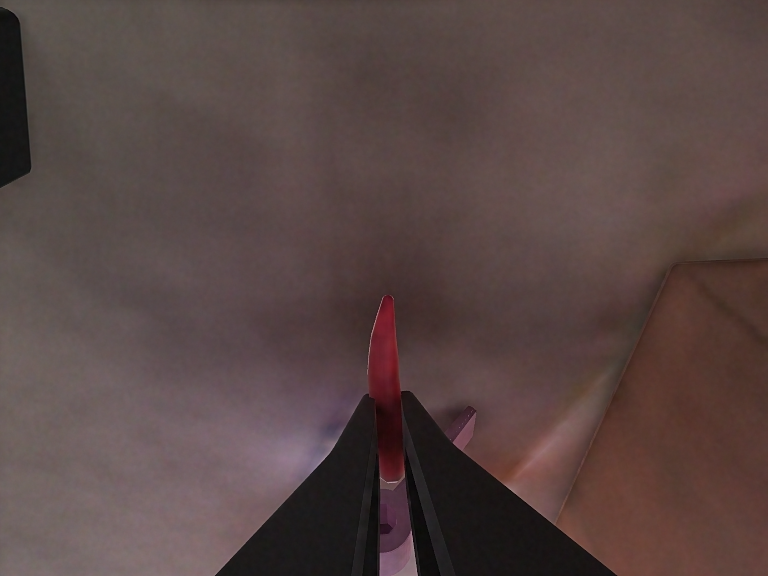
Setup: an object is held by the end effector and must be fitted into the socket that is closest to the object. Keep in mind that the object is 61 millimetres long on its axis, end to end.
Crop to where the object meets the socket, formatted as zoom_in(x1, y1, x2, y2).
zoom_in(310, 366, 520, 576)
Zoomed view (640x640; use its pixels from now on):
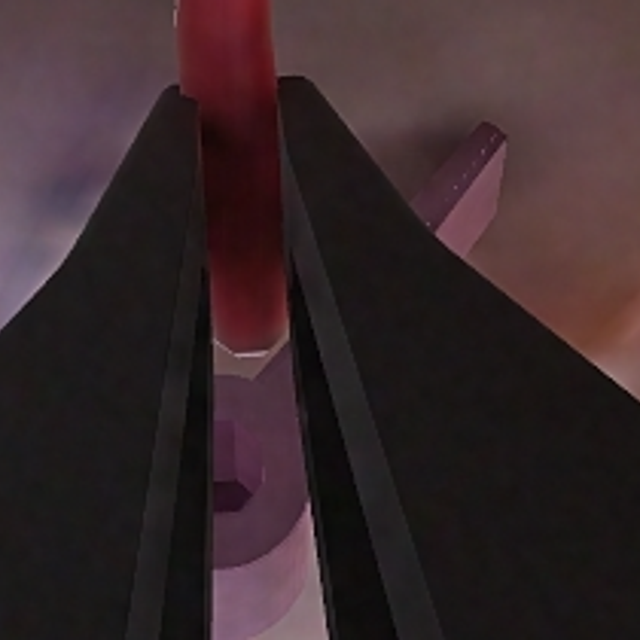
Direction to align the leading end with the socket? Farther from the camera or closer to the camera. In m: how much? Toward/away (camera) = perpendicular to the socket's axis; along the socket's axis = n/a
0.003 m farther
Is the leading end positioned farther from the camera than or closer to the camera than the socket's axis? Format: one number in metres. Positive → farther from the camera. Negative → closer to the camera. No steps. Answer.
-0.003
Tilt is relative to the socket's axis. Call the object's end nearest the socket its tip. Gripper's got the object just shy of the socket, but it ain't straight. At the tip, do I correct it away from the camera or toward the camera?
Away
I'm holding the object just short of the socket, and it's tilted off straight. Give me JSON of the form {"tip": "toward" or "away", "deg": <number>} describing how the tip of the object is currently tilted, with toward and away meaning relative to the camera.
{"tip": "toward", "deg": 12}
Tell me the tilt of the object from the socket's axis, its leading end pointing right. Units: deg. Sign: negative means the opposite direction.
1
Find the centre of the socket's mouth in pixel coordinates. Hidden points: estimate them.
[218, 465]
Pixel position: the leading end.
[250, 342]
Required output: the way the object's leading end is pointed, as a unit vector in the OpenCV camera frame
[0.05, 0.91, 0.40]
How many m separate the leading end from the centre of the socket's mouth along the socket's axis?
0.031 m
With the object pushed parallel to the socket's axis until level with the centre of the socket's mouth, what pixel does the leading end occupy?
[255, 491]
